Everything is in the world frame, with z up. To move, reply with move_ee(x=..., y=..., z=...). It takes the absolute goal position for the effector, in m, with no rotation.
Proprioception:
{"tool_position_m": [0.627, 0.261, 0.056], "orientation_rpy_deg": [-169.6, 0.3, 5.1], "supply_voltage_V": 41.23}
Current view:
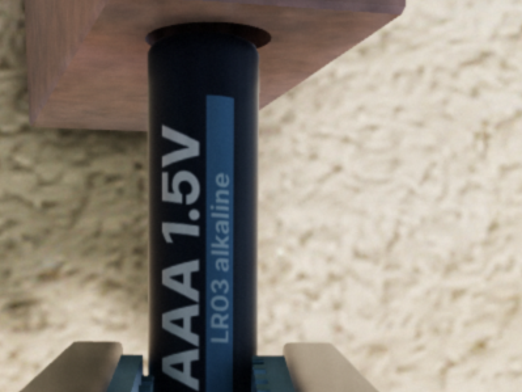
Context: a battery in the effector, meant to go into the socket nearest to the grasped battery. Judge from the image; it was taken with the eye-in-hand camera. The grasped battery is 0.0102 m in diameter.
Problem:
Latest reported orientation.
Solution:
[-169.6, 0.3, 5.1]
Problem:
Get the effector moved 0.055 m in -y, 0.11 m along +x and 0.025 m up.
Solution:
move_ee(x=0.737, y=0.206, z=0.081)
